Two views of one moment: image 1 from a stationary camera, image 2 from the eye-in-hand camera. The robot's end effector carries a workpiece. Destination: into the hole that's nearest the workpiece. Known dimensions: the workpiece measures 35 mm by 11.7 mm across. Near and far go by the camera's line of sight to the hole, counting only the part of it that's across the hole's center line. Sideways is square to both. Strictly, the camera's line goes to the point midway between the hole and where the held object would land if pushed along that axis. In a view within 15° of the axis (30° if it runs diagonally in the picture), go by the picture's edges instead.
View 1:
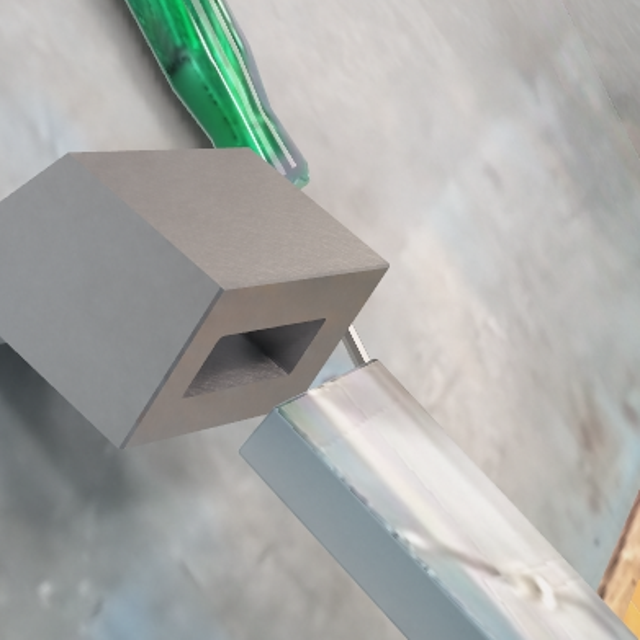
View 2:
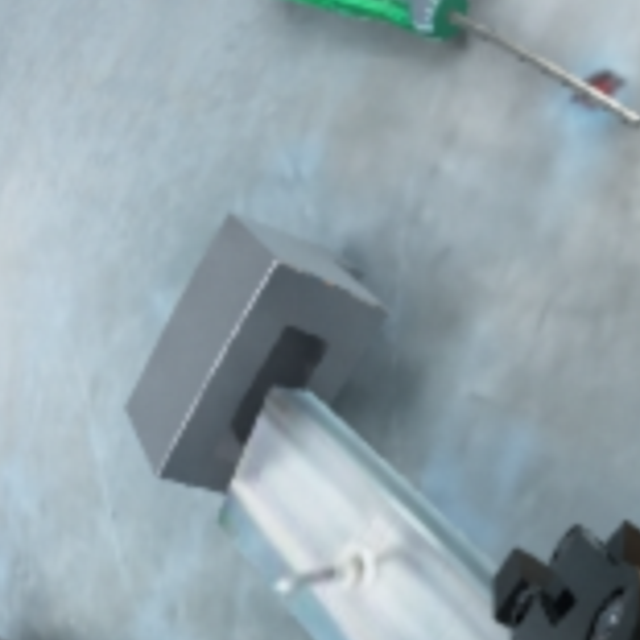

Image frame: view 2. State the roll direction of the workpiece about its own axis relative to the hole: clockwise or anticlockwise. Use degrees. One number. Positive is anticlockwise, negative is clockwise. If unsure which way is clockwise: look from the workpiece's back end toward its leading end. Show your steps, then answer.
Across its leading end, its midline runs from (233, 520) to (291, 387)
Matched to the hole, that would run from (227, 520) to (297, 388)
So it's rolled about 6° anticlockwise
Final answer: 6

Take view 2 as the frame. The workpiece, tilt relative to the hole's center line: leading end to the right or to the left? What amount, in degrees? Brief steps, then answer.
Leading end at (260, 455)
50 mm back along its center line: (384, 588)
If it were straight, that would be at (352, 595)
The difference has a component of 30.3 px to the right
At about 5.32 px/mm, that's 30.3 / 5.32 = 5.7 mm
Its back end leans asin(5.7 / 50) = 7° that way, so its leading end points to the left
Final answer: Left, 7 degrees

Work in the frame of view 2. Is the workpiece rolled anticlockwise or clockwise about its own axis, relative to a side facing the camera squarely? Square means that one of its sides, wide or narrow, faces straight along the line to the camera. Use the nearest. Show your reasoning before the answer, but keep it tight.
Across its leading end, its midline runs from (233, 520) to (291, 387)
Square to the camera, that would run from (204, 509) to (318, 403)
So it's rolled about 31° anticlockwise
Final answer: Anticlockwise

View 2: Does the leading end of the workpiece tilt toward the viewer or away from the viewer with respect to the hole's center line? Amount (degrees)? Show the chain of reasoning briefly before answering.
If it were straight, the workpiece would be seen about 38° from end-on
It's seen about 44° from end-on
Its back end leans 44 - 38 = 6° away from the viewer, so its leading end points toward the viewer
Final answer: Toward, 6 degrees

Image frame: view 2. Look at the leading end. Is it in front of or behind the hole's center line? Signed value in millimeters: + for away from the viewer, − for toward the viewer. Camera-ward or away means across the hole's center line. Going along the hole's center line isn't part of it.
1.0

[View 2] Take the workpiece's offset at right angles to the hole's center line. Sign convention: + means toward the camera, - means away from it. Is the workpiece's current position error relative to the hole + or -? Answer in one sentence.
The error is -.
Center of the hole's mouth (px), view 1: (256, 356)
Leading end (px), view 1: (306, 399)
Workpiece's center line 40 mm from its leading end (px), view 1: (473, 582)
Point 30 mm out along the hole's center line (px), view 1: (384, 470)
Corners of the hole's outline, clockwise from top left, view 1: (220, 336), (327, 317), (289, 375), (180, 399)
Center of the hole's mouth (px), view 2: (270, 399)
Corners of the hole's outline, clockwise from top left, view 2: (286, 324), (331, 343), (256, 468), (211, 456)
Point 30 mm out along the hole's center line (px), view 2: (318, 464)
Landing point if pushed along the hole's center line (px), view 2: (240, 424)
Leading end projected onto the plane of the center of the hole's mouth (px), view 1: (243, 344)
